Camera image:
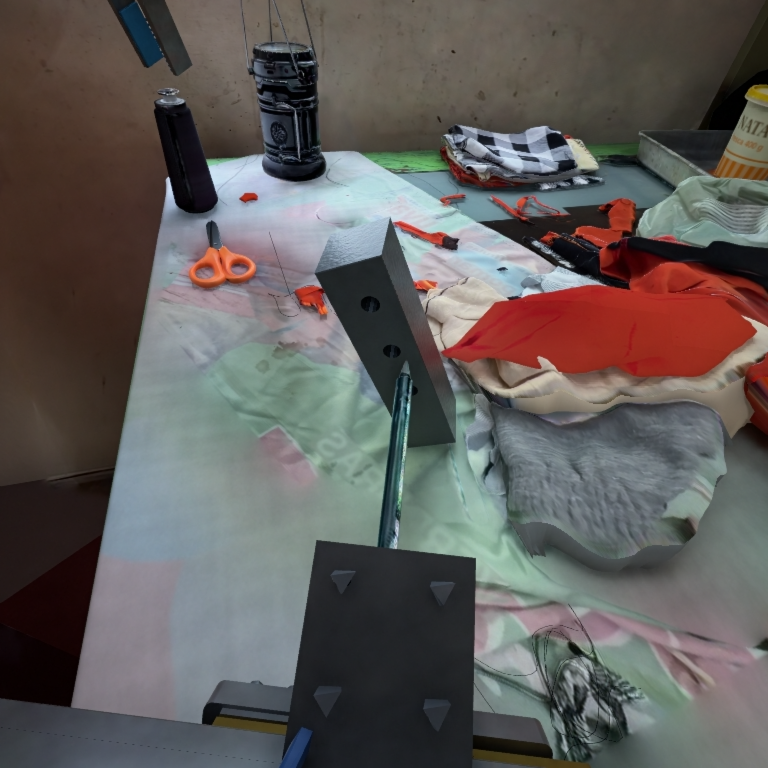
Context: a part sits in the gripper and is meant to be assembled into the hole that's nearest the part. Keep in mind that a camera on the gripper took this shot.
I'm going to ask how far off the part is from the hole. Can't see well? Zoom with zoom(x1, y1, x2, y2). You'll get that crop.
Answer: zoom(340, 320, 440, 420)
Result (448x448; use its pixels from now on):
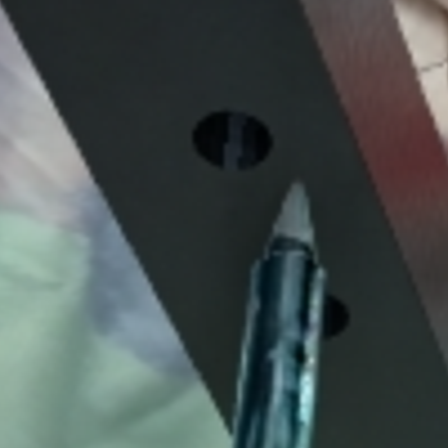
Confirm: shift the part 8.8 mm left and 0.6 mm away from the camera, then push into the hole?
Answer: No. Tilt the part's rear end 8° towards the camera, pivoting on its leading end. Then make that move, and push it straight in.
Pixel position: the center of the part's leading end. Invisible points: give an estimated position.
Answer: (298, 176)
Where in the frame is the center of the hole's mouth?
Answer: (232, 140)
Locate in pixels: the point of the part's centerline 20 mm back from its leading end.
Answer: (285, 310)
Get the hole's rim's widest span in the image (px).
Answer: 80
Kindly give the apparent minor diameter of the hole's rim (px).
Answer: 59
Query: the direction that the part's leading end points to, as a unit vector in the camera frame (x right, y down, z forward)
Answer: [0.11, -0.81, 0.57]
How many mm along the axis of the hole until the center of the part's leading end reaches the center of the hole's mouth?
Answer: 5.6 mm
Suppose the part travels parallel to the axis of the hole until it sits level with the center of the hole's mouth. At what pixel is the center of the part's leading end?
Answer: (302, 146)
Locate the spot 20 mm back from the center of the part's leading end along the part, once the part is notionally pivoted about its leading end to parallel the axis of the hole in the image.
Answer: (285, 294)
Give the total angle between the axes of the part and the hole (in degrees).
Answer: 8
